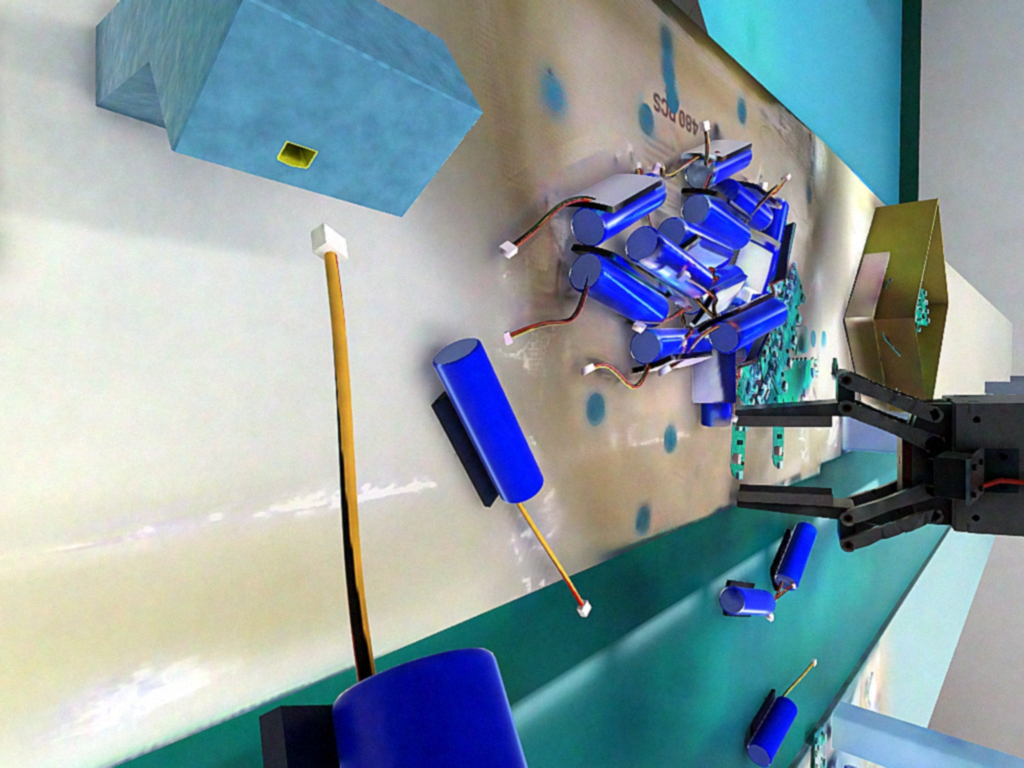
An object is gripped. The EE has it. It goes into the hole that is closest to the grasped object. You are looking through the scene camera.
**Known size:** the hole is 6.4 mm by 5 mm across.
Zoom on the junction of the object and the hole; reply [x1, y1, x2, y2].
[120, 0, 550, 430]
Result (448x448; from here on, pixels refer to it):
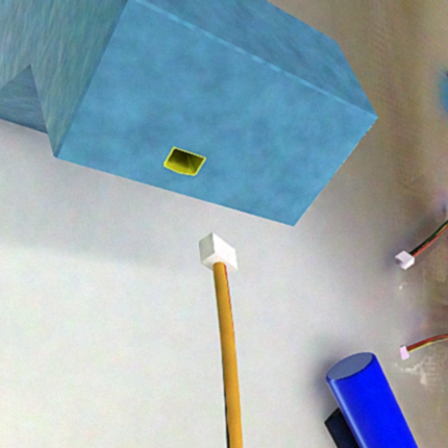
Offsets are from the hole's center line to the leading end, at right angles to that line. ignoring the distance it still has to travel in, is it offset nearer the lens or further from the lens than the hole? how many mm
nearer the lens, 6.3 mm
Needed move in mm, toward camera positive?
-6.3 mm
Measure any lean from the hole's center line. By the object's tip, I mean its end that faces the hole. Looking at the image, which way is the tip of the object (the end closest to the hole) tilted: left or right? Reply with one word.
right
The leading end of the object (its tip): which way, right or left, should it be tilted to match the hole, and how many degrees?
Left, 5°
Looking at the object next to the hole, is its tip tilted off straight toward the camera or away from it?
Its tip is tilted off away from the camera.
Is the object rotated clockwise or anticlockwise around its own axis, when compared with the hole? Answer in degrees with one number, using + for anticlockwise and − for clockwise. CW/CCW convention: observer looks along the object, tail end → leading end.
-19
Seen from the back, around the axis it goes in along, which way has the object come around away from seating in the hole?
Clockwise
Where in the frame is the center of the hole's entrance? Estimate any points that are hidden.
(184, 162)
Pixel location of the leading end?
(216, 245)
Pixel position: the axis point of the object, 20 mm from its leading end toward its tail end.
(235, 328)
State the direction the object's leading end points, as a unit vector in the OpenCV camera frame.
[-0.31, -0.79, 0.53]
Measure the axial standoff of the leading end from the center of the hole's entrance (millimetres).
28.1 mm
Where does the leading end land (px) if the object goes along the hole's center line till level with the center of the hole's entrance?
(176, 137)
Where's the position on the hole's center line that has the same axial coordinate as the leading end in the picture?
(222, 268)
